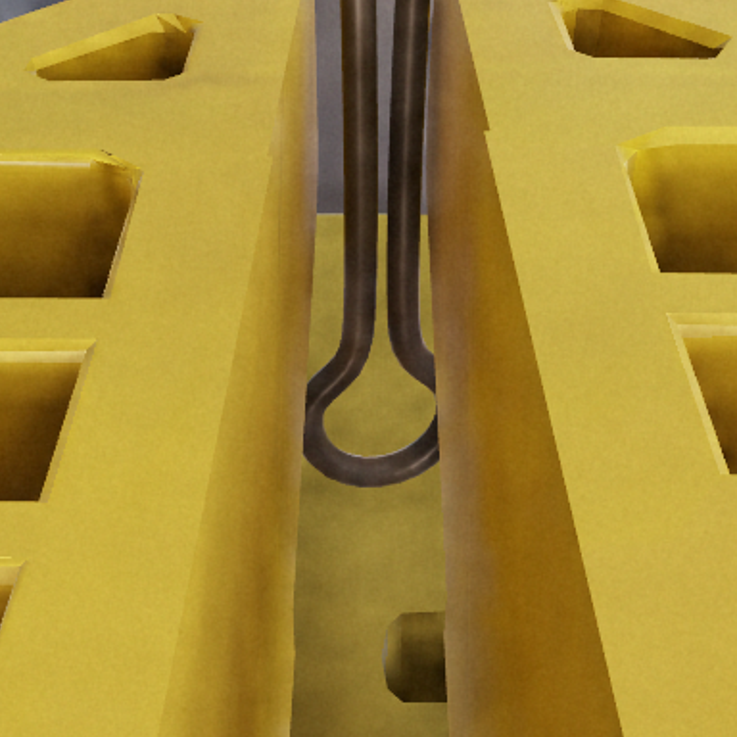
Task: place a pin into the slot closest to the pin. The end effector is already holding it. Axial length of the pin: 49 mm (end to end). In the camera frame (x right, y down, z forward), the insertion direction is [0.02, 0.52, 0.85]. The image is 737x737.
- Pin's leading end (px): [379, 483]
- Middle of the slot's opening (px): [498, 654]
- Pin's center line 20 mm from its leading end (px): [383, 117]
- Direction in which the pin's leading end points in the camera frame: [0.01, 0.76, 0.65]
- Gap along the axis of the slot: 15.5 mm
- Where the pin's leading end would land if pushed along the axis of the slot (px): [376, 639]
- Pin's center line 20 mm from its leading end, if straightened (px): [383, 217]

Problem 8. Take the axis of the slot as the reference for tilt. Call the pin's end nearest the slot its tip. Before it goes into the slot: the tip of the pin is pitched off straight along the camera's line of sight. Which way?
Toward the lens

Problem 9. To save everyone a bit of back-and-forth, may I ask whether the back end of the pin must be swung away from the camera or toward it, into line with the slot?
Toward

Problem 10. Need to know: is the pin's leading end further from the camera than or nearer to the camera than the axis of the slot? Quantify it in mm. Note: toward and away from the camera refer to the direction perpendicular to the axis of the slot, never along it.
Further, 0.4 mm

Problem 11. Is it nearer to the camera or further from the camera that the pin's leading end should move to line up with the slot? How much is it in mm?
Nearer, 0.4 mm

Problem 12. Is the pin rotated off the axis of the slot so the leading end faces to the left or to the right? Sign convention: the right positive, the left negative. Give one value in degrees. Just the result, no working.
+1.1

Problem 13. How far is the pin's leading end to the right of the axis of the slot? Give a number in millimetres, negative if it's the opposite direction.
-6.5

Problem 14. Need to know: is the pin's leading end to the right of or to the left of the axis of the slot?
Left
